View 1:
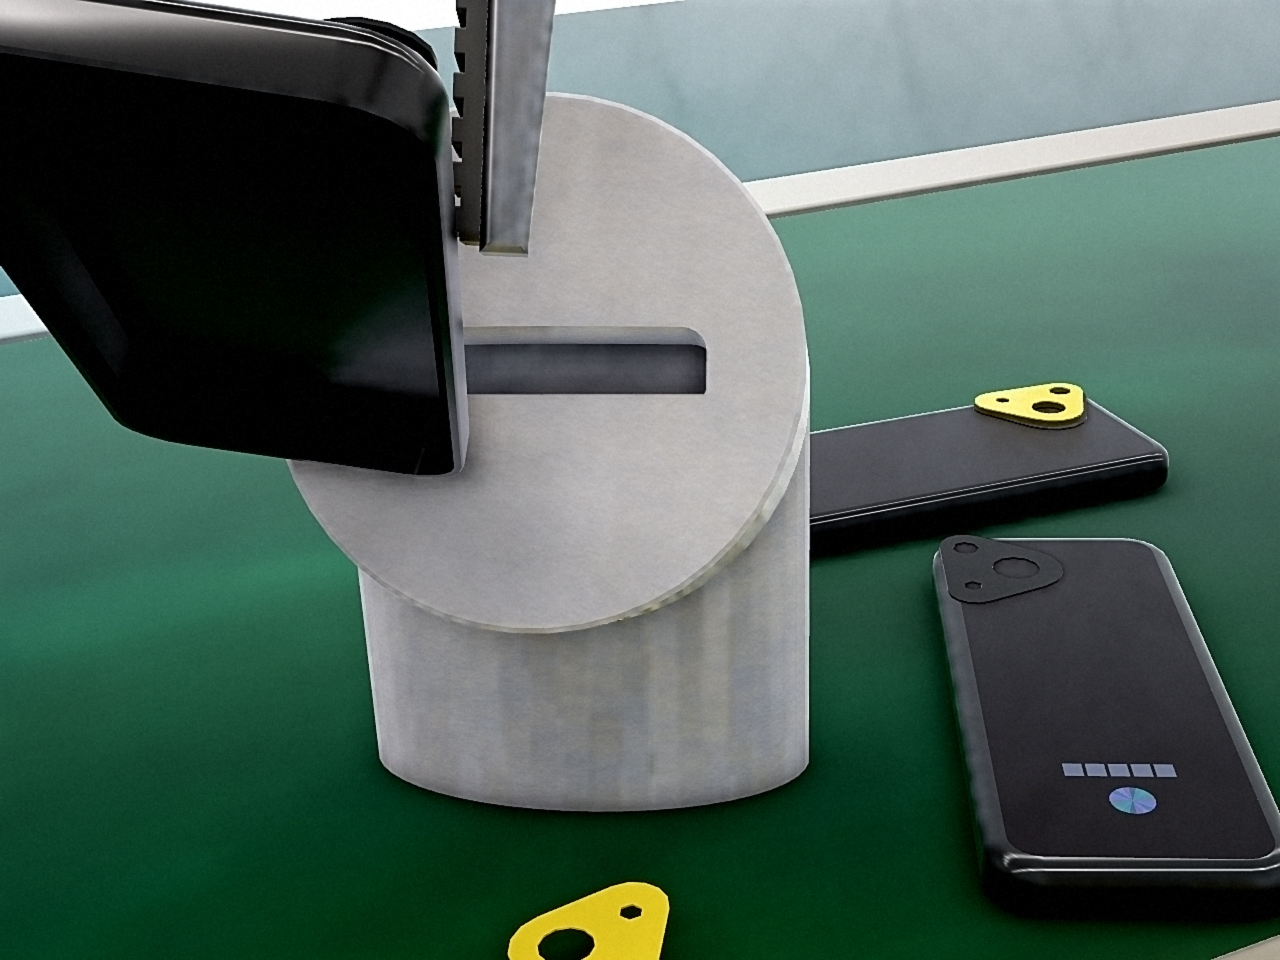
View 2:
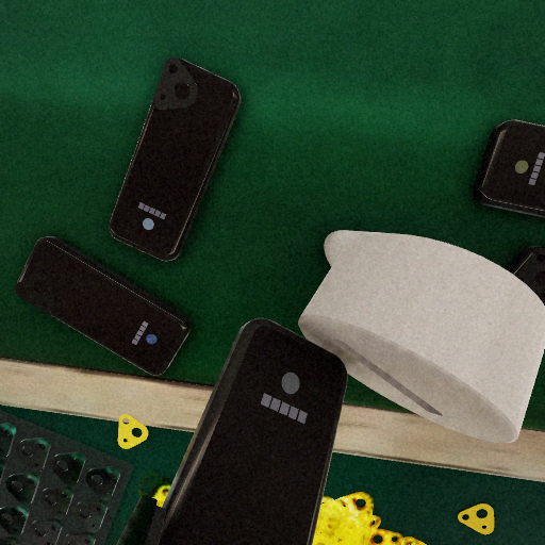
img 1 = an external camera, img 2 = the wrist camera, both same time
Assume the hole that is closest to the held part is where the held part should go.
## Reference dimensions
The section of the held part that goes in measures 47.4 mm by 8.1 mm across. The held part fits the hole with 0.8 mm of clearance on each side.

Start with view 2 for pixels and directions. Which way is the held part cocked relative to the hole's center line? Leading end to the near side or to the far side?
Far side

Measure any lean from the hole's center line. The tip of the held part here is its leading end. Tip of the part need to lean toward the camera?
Yes

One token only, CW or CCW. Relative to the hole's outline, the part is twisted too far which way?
CW

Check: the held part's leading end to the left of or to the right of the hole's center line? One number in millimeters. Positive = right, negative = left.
-33.8

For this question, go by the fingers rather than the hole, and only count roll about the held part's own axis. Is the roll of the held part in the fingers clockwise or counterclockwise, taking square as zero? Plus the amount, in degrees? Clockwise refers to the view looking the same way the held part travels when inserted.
Clockwise, 6.1°

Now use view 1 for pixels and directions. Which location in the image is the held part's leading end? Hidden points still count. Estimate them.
(300, 435)

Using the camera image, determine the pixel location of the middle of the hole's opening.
(532, 360)

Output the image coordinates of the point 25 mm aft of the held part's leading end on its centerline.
(278, 380)

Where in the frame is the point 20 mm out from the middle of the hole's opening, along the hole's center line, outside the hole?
(506, 342)

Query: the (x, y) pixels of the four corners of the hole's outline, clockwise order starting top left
(363, 326), (706, 325), (706, 394), (362, 394)

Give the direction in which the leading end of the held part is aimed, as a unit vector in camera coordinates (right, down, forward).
[-0.08, 0.25, 0.96]

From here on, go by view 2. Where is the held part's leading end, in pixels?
(301, 338)

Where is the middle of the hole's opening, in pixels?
(386, 377)

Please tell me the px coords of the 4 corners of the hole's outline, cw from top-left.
(328, 339), (339, 338), (447, 417), (428, 411)

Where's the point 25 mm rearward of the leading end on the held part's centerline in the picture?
(280, 402)

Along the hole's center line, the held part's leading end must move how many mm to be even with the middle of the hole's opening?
4.7 mm

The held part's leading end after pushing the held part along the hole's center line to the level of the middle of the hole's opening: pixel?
(307, 328)

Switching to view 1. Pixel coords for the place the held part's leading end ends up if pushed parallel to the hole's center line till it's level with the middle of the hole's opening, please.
(309, 437)

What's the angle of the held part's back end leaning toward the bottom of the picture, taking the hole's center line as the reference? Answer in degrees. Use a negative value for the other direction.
-11.7
